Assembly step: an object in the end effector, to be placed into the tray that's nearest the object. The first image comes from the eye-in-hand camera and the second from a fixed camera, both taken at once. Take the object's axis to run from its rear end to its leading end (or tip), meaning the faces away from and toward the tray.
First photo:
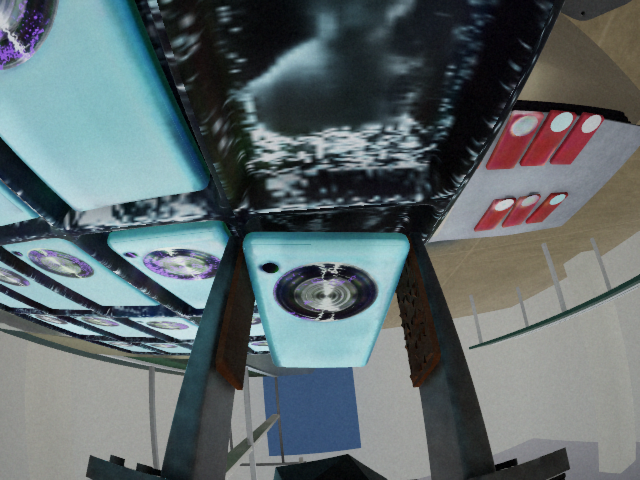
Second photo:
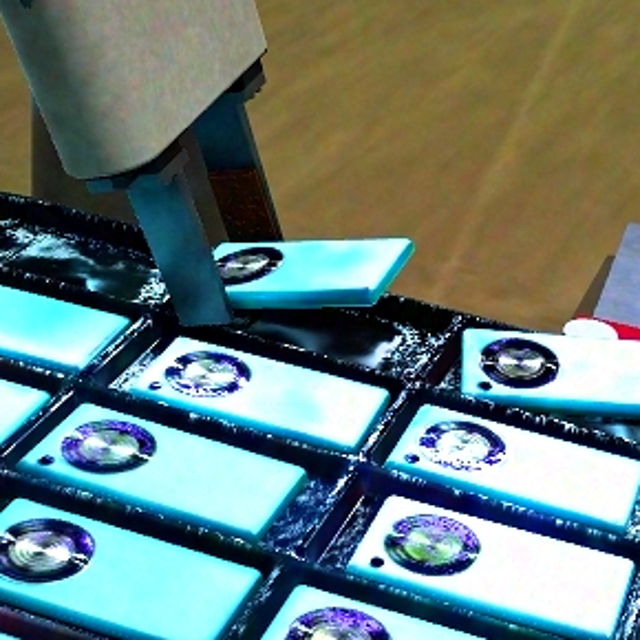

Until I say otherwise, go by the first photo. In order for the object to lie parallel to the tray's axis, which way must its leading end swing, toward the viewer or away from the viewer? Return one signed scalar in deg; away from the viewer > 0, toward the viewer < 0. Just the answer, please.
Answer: -18

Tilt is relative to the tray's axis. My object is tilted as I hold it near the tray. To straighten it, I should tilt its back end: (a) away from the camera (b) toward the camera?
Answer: a

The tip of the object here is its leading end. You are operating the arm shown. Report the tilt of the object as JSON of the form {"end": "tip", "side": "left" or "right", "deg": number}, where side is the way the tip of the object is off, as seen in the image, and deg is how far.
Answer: {"end": "tip", "side": "right", "deg": 3}

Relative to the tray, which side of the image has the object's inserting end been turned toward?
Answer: Right

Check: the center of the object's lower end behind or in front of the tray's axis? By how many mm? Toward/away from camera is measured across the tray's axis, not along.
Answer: 8 mm in front

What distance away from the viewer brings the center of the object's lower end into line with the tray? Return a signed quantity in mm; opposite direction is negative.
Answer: 8

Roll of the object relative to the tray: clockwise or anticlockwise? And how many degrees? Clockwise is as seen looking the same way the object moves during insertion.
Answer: 1 deg clockwise

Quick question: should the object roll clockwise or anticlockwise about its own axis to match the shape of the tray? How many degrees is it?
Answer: 1 deg anticlockwise
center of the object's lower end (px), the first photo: x=322, y=314
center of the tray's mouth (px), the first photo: x=335, y=277
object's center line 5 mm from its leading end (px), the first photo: x=322, y=323
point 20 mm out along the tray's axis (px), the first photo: x=340, y=315
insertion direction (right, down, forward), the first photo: [-0.09, -0.89, 0.44]
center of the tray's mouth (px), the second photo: x=313, y=312
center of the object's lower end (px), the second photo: x=294, y=278
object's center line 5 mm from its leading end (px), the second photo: x=292, y=269
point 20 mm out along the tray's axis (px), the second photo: x=316, y=275
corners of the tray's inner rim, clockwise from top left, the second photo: x=161, y=309, x=224, y=251, x=458, y=314, x=412, y=379
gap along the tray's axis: 20 mm
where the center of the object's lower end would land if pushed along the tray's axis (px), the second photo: x=291, y=315
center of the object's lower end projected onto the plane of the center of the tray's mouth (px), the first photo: x=318, y=273

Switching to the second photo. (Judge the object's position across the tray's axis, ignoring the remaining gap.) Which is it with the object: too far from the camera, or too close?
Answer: Too close to the camera, 5 mm.

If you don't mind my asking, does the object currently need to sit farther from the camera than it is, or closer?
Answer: farther
